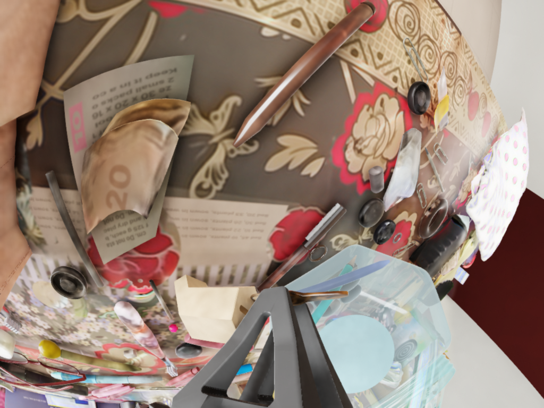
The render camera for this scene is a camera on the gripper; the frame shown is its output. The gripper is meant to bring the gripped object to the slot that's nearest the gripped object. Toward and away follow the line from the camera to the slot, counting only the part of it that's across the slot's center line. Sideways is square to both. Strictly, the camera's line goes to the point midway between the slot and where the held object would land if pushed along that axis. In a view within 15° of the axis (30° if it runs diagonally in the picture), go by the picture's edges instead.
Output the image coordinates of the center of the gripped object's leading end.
x=251, y=299

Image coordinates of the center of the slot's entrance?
x=249, y=314

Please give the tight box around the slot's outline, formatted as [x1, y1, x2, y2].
[239, 305, 257, 322]

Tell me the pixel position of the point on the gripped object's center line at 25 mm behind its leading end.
x=292, y=298

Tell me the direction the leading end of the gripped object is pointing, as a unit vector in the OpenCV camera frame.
[-0.92, 0.18, 0.35]

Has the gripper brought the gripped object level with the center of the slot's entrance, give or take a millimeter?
Yes

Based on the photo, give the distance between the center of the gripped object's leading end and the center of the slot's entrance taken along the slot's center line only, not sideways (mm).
0.3 mm

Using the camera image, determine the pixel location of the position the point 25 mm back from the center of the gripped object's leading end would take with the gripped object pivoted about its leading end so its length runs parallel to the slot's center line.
x=292, y=298

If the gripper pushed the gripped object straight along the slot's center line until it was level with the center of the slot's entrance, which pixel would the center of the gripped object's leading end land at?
x=251, y=299

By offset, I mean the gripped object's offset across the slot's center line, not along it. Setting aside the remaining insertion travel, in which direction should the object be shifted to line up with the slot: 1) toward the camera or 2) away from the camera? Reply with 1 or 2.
1

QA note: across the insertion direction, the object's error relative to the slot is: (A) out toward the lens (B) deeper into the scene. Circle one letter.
B

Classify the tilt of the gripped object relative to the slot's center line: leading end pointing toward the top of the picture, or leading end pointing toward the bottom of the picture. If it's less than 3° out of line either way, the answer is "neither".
neither

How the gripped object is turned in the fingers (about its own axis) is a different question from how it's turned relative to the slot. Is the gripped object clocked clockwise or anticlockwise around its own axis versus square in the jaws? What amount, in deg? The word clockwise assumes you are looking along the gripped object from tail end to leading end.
Anticlockwise, 1°
